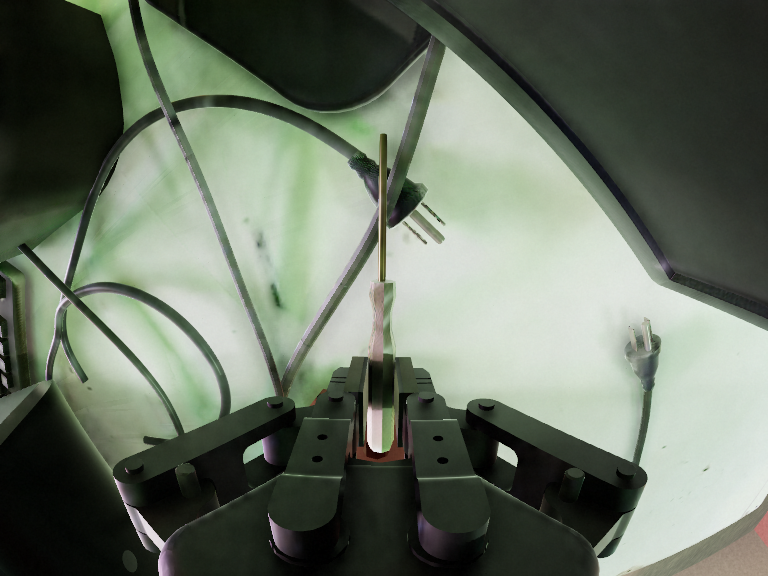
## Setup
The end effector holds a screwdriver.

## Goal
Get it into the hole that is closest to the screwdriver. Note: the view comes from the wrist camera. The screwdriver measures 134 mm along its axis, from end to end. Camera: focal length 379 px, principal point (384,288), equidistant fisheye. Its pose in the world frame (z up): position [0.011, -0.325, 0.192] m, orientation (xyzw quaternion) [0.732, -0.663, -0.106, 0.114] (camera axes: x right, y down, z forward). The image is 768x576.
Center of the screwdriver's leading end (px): (380,446)
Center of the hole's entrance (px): (376,449)
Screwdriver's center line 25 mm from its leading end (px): (380,398)
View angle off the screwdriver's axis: 56°
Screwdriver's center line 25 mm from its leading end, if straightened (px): (380,402)
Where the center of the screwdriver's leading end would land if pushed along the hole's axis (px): (380,459)
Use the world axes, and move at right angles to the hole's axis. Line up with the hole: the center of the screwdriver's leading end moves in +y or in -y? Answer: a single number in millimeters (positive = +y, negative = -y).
2.1
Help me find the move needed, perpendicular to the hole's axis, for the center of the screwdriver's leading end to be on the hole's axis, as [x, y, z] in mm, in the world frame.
[-0.2, 2.1, -6.8]
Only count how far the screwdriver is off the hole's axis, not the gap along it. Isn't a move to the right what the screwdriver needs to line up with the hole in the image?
No
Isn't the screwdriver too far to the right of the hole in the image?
Yes
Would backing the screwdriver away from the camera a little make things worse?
No
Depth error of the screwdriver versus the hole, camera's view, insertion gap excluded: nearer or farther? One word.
nearer
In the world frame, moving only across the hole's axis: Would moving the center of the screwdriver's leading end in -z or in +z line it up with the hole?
-z
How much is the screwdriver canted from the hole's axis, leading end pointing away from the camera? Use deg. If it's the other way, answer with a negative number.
-8
